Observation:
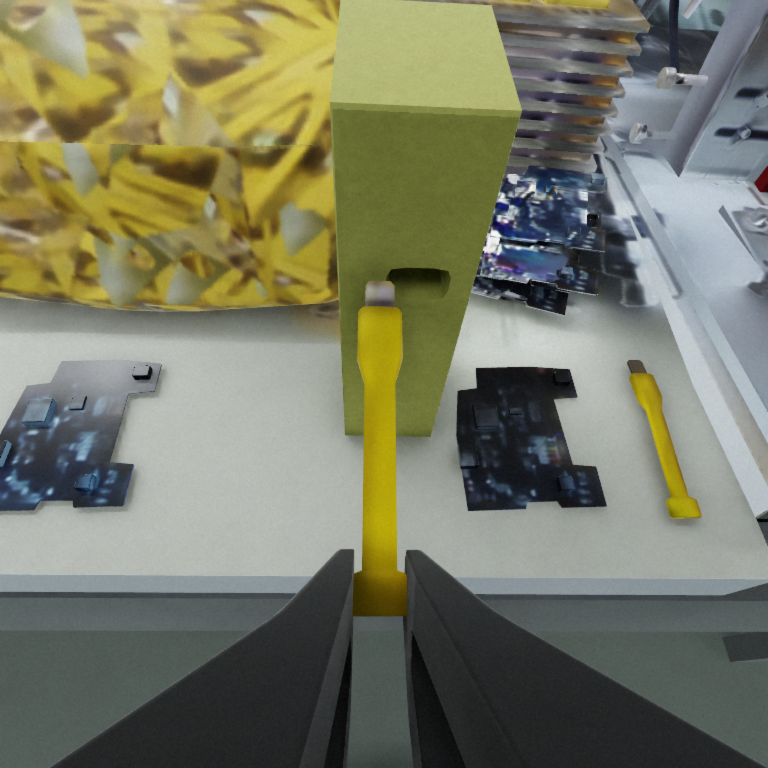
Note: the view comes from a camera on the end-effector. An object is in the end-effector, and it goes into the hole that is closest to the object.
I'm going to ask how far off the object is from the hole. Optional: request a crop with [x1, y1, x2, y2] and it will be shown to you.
[300, 190, 560, 450]
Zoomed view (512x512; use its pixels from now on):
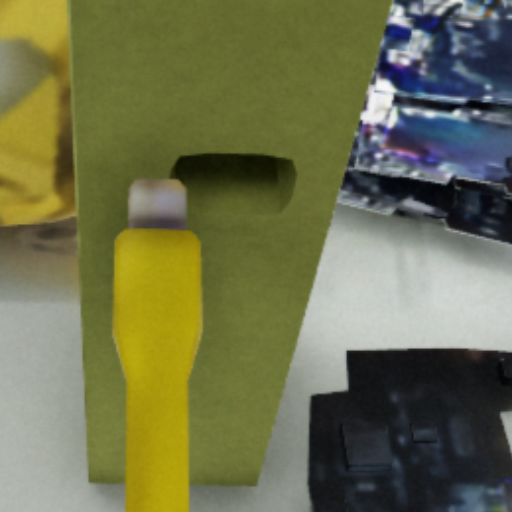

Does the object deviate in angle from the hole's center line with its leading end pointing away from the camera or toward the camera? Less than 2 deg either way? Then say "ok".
toward

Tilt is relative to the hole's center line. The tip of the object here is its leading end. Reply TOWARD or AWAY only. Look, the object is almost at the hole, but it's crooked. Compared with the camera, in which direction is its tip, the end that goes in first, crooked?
TOWARD

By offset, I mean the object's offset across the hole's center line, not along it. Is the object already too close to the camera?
Yes

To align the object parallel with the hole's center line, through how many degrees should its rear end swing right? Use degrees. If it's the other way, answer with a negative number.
1

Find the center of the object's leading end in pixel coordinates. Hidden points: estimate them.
(157, 182)

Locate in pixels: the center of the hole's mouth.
(232, 185)

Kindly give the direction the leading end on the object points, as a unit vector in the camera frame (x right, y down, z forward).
[0.00, -0.94, 0.35]

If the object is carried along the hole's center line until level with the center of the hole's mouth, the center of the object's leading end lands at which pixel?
(157, 143)

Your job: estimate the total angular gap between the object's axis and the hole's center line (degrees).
12 deg
